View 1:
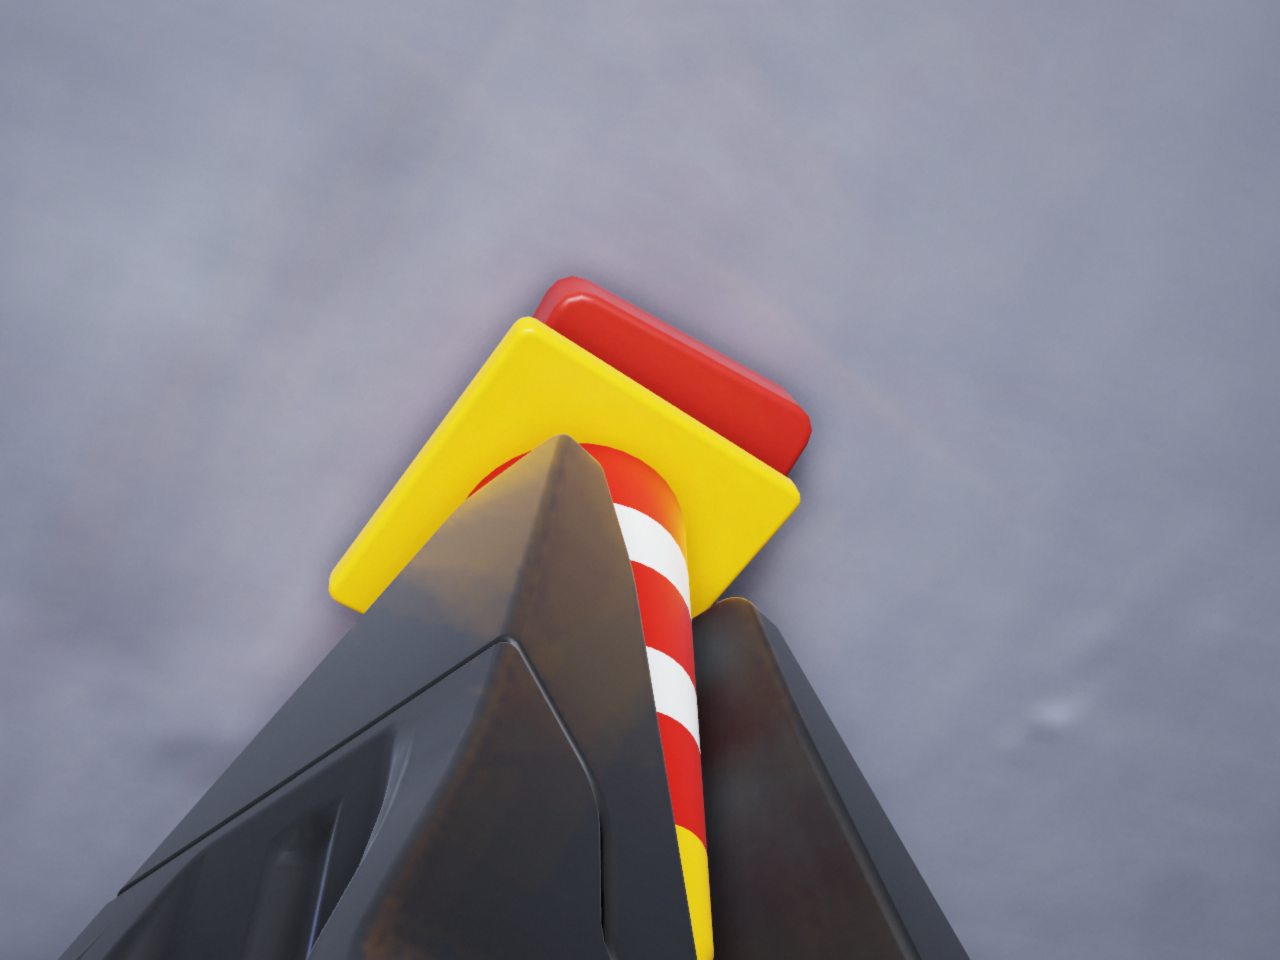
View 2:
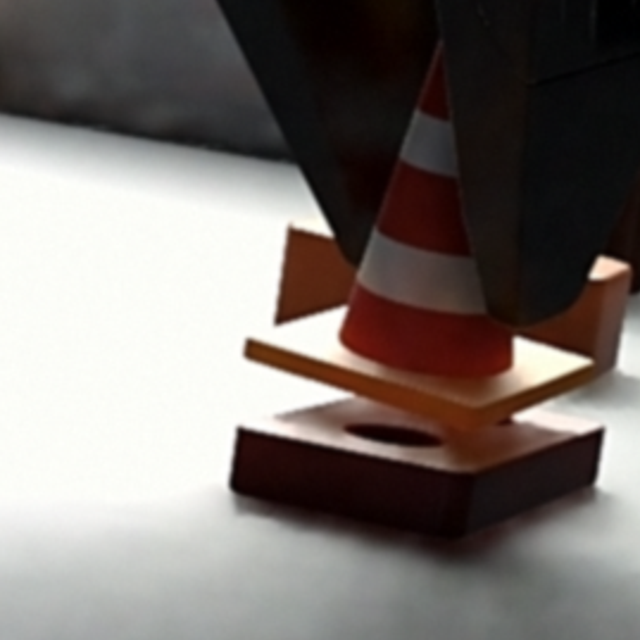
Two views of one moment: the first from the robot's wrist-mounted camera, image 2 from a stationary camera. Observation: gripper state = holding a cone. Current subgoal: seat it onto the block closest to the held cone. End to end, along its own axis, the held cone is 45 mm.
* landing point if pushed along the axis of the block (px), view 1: (559, 508)
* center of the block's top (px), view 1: (573, 564)
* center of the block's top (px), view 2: (433, 423)
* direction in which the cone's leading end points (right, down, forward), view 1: [-0.17, -0.49, 0.85]
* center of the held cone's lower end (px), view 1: (565, 530)
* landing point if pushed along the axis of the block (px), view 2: (416, 412)
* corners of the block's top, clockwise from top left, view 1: (563, 282), (822, 419), (581, 801), (329, 707)
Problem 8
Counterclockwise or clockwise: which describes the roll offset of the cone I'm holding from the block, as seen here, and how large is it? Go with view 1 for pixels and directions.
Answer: Clockwise, 6°.
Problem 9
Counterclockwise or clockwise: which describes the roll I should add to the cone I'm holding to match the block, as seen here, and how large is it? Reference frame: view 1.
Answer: Counterclockwise, 6°.
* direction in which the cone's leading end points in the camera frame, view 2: [-0.21, 0.95, 0.24]
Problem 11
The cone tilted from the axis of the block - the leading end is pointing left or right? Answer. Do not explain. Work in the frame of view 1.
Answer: right
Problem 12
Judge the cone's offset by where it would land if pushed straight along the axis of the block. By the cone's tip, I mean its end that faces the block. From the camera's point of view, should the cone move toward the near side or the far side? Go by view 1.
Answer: Toward the far side.
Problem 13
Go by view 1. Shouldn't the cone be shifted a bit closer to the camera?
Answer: No
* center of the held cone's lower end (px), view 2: (422, 371)
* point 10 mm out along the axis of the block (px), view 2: (447, 332)
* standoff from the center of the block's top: 4.6 mm
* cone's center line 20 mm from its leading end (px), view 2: (453, 194)
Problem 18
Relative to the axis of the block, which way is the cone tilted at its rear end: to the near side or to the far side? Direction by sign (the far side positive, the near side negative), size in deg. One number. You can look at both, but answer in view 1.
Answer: +7
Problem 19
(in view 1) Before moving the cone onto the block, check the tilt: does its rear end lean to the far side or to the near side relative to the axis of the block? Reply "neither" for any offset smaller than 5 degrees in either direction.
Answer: far side
